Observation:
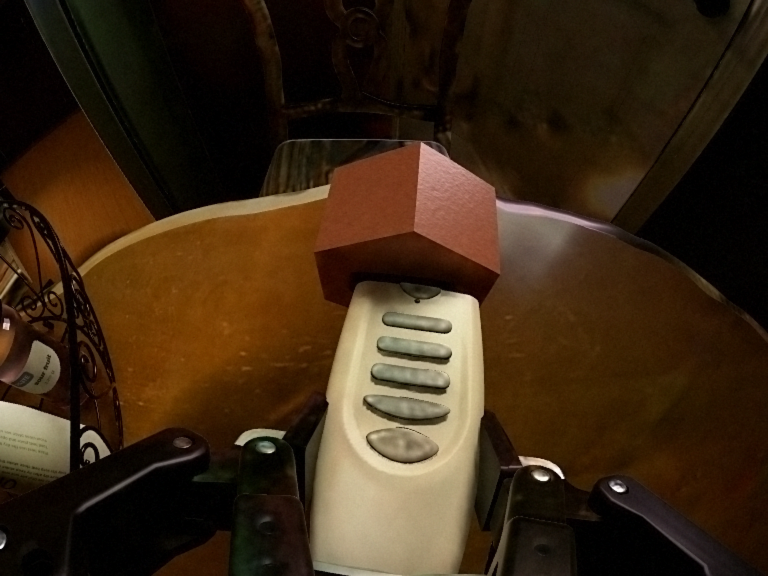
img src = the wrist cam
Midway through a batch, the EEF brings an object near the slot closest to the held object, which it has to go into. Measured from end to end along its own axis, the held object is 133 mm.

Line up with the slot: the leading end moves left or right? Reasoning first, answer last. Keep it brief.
Leading end at (415, 300), slot at (403, 289)
Gap along the axis ≈ 10.4 mm
Pushed straight in, it lands at (417, 277)
Its miss has a component of 13.5 px right
Scale that way ≈ 2.38 px/mm
Offset = 13.5 / 2.38 = 5.7 mm
Final answer: Left
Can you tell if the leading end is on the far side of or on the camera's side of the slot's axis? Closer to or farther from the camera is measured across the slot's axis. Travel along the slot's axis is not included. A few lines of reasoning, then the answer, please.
Leading end at (415, 300), slot at (403, 289)
Gap along the axis ≈ 10.4 mm
Pushed straight in, it lands at (417, 277)
Its miss has a component of 12.6 px towards the camera
Scale that way ≈ 1.11 px/mm
Offset = 12.6 / 1.11 = 11.4 mm
Final answer: Camera's side
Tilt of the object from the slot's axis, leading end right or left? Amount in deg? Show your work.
Leading end at (415, 300)
50 mm back along its center line: (402, 419)
If it were straight, that would be at (404, 428)
The difference has a component of 2.9 px left
At about 2.97 px/mm, that's 2.9 / 2.97 = 1.0 mm
Its rear end leans asin(1.0 / 50) = 1° that way, so its leading end points right
Final answer: 1° right
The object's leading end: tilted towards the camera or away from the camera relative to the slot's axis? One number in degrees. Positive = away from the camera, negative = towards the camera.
+15
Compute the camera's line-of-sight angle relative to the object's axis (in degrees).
50
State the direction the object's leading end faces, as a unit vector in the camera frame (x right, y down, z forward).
[0.13, -0.74, 0.66]
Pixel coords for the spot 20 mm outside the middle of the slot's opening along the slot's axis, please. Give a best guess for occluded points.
(398, 332)
